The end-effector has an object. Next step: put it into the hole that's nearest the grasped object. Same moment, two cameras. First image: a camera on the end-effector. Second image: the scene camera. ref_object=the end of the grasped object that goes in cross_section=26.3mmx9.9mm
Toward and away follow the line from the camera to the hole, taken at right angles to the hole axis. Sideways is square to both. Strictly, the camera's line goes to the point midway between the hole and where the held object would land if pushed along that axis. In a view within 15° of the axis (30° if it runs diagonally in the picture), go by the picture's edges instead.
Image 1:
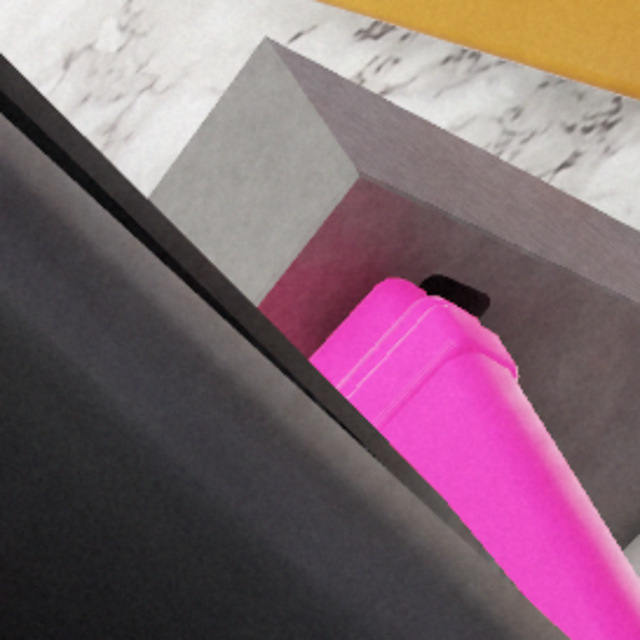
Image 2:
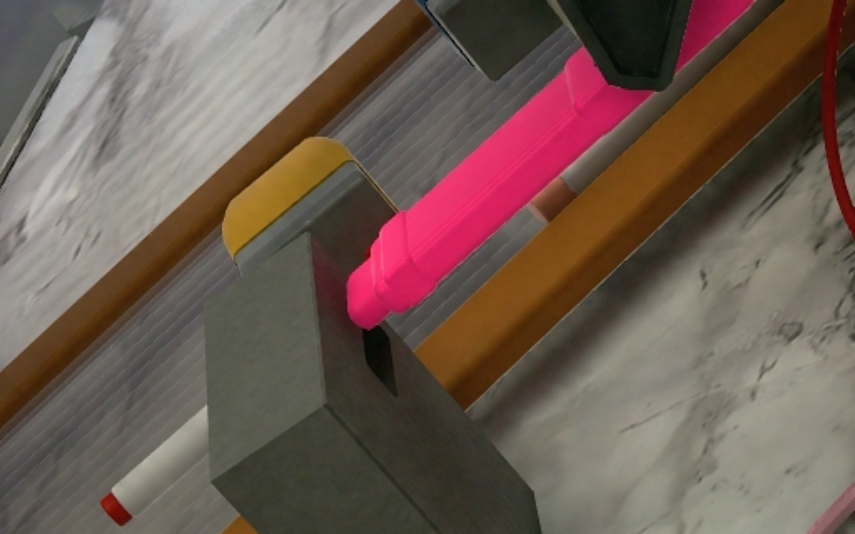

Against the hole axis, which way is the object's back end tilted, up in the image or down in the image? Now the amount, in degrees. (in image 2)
Up, 7°

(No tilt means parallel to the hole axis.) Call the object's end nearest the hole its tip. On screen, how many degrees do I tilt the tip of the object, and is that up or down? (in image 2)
7°, up

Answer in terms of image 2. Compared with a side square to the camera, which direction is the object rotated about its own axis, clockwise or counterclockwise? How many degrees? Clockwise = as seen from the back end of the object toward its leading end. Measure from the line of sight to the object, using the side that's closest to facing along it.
Counterclockwise, 19°

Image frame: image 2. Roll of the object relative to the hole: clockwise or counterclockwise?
Clockwise

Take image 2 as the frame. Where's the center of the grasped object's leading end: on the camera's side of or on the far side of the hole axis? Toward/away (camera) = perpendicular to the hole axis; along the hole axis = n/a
Camera's side

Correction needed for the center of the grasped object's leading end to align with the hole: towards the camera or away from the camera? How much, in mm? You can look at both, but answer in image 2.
Away, 1.2 mm

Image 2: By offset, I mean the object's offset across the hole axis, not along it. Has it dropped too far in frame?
No

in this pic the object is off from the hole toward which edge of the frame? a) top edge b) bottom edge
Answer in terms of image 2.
a

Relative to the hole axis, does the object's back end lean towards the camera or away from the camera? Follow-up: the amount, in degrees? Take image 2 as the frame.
Towards, 2°

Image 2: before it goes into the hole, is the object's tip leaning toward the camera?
no
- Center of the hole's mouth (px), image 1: (391, 372)
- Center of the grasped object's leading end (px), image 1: (352, 336)
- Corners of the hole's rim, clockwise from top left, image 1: (431, 270), (496, 298), (353, 465), (287, 444)
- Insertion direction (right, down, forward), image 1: [-0.35, -0.61, 0.71]
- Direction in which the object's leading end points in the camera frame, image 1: [-0.26, -0.56, 0.79]
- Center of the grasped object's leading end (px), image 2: (354, 308)
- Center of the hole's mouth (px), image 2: (378, 350)
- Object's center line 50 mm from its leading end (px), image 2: (529, 151)
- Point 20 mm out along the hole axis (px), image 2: (455, 297)
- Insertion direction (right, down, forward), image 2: [-0.80, 0.55, 0.22]
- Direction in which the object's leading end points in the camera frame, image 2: [-0.72, 0.64, 0.26]
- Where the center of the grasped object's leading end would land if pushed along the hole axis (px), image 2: (349, 311)
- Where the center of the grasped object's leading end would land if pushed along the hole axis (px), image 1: (348, 329)
